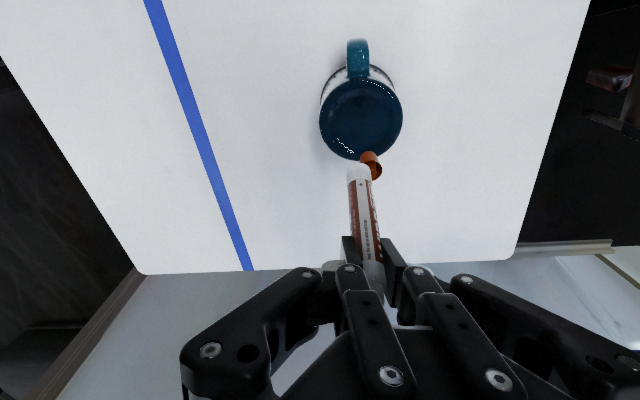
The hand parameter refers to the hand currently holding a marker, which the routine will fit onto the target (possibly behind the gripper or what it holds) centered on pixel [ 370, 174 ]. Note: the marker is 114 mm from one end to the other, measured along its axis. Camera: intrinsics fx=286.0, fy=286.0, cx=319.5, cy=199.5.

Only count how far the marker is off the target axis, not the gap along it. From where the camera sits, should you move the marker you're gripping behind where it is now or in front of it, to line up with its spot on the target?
Behind
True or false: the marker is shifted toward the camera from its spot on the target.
True
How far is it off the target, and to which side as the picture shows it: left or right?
9.2 mm to the left
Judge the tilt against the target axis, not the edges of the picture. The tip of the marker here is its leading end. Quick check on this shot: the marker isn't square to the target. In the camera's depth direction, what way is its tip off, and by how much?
Toward the camera, 13.2°
